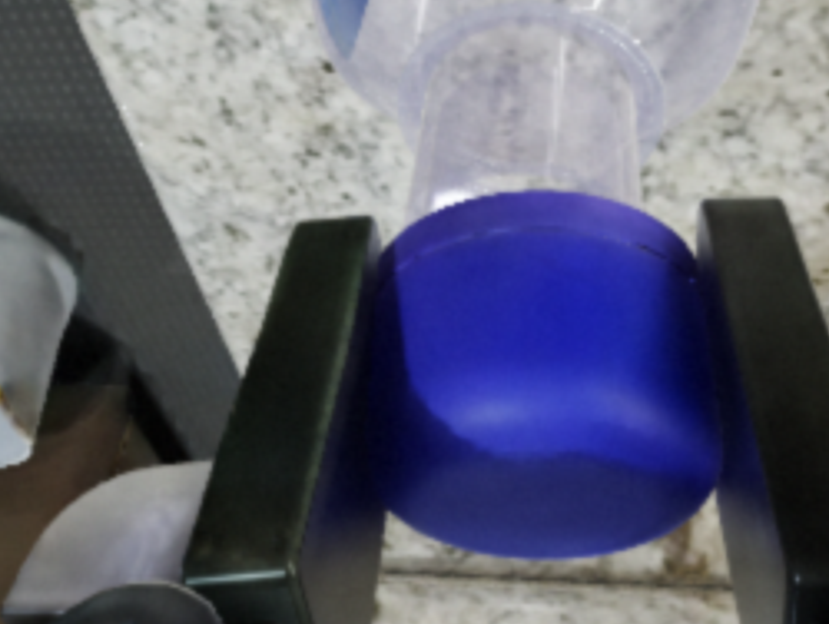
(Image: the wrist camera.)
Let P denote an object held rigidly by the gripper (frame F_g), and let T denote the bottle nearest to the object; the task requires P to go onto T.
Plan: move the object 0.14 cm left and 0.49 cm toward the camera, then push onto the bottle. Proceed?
Not yet. That move goes the wrong way. Swing the object's rear end 4 degrees left and 4 degrees toward the camera, pivoting on its leading end. Move the object 0.14 cm left and 0.49 cm away from the camera. Then slide it straight on.
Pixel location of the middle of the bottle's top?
(521, 247)
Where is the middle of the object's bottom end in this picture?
(534, 292)
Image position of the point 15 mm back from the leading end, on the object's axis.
(539, 443)
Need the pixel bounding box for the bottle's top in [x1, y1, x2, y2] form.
[402, 161, 645, 320]
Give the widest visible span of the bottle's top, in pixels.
242
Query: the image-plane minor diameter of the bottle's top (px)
158
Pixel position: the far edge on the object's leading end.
(528, 374)
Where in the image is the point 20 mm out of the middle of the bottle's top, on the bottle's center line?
(512, 416)
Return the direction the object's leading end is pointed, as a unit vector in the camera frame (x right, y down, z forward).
[0.04, -0.74, 0.67]
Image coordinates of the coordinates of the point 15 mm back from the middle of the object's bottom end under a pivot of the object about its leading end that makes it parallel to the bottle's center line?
(528, 436)
